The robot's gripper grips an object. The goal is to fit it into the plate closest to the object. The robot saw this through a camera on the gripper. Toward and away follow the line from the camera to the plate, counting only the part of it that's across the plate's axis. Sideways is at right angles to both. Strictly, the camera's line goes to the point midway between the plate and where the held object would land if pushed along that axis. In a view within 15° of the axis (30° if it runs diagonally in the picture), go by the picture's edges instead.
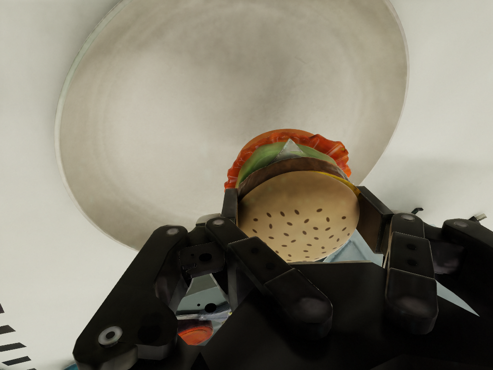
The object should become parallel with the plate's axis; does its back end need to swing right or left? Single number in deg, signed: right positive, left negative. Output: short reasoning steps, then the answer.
Leading end at (284, 170)
50 mm back along its center line: (295, 227)
If it were straight, that would be at (319, 226)
The difference has a component of 21.1 px left
At about 1.78 px/mm, that's 21.1 / 1.78 = 11.9 mm
Its back end leans asin(11.9 / 50) = 14° that way, so its leading end points right
Answer: +14
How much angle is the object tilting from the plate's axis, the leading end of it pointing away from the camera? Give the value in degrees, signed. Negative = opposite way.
+10
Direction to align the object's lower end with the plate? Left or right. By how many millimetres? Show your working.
Leading end at (284, 170), plate at (255, 165)
Gap along the axis ≈ 19.1 mm
Pushed straight in, it lands at (274, 153)
Its miss has a component of 21.6 px right
Scale that way ≈ 1.35 px/mm
Offset = 21.6 / 1.35 = 16.0 mm
Answer: Left, 16.0 mm
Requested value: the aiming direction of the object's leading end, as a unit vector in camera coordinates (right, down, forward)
[-0.02, -0.67, 0.74]
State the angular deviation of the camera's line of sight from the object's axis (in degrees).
40 degrees
